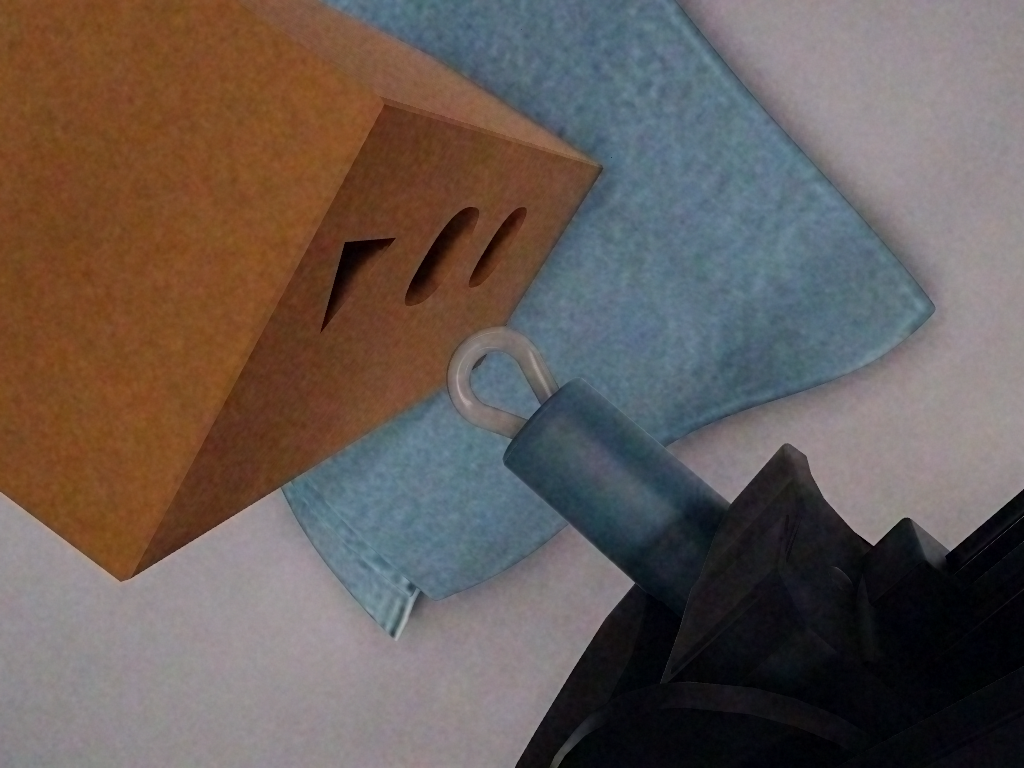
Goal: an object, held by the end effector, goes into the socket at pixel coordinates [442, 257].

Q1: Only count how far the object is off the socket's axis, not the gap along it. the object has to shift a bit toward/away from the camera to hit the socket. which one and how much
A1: away, 13.1 mm
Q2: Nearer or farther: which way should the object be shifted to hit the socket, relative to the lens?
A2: Farther
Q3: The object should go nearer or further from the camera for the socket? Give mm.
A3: Further, 13.1 mm.
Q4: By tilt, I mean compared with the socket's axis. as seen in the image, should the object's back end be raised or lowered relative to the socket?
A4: it should be raised.
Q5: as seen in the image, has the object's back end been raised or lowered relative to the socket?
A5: it's been lowered.
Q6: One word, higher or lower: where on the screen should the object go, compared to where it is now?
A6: higher
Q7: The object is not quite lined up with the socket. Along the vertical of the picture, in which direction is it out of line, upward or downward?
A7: Downward
